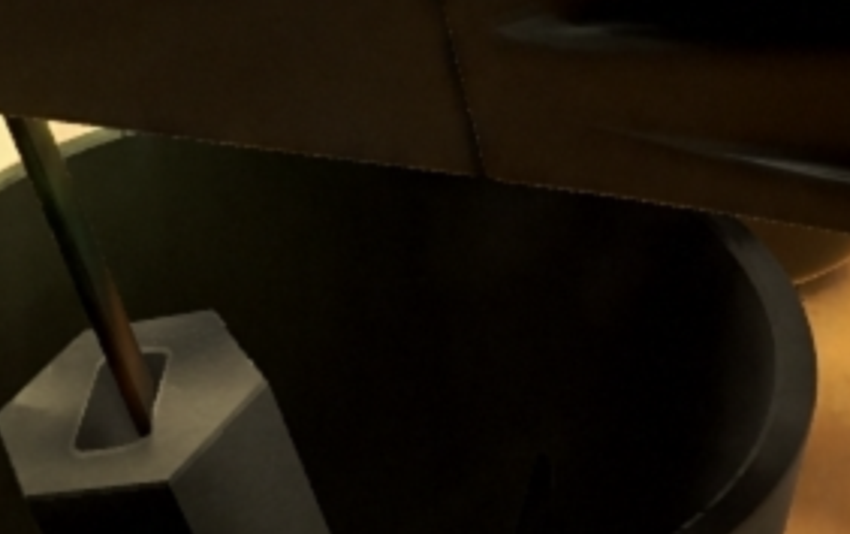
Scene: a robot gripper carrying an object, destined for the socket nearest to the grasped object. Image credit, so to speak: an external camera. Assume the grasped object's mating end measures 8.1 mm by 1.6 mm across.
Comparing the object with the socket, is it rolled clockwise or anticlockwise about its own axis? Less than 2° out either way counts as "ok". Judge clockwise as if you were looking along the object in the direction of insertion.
Anticlockwise
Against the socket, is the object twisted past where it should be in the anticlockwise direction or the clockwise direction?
anticlockwise
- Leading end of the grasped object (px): (147, 411)
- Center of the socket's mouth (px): (121, 399)
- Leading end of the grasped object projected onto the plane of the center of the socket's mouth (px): (149, 415)
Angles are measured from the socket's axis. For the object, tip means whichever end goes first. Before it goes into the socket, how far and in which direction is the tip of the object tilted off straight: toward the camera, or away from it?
2° away from the camera
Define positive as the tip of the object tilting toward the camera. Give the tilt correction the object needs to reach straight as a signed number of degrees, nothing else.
2
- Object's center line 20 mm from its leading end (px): (77, 236)
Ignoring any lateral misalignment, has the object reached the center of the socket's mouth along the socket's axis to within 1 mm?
Yes
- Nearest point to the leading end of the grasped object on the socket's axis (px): (120, 395)
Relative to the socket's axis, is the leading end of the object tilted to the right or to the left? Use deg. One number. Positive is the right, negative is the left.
-3
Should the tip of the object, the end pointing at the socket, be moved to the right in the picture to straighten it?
Yes
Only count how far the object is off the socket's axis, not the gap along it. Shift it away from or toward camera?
Away
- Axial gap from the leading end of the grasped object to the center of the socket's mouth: 0.5 mm
